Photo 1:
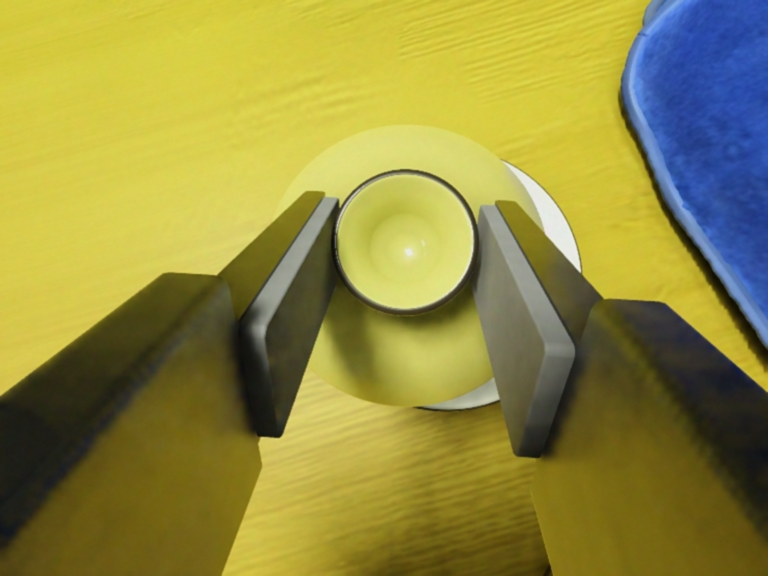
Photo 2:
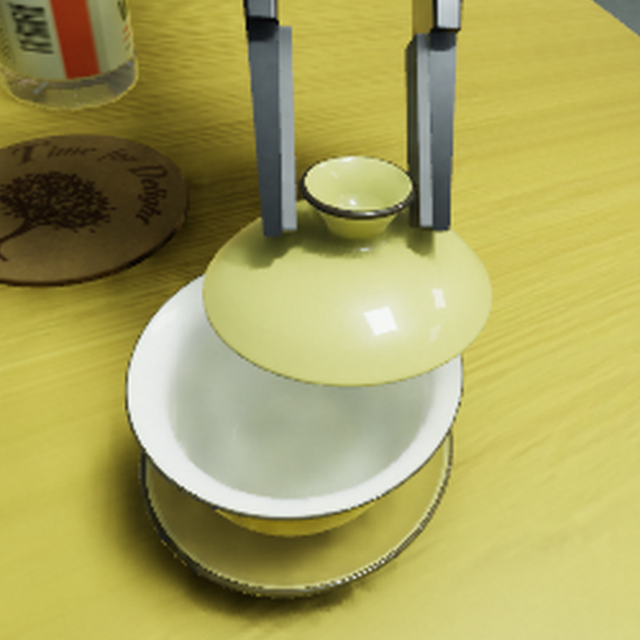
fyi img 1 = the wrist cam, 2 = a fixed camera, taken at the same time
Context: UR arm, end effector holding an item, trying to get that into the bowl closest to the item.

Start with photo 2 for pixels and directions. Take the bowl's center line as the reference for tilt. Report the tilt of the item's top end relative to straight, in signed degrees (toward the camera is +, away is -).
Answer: -8°
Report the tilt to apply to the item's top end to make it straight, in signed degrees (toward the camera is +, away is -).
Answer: +8°
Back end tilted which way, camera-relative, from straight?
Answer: Away from the camera.
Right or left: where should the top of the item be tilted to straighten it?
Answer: right
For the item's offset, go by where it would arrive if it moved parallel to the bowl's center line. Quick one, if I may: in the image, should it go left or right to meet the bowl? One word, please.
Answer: left
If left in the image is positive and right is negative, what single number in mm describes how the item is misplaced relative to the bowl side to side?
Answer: -11.5 mm
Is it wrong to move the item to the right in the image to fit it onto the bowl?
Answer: Yes
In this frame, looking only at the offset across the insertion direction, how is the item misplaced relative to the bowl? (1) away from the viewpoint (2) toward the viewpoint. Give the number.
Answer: 1
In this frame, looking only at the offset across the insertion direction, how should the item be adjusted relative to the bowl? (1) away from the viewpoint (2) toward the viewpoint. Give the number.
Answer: 2
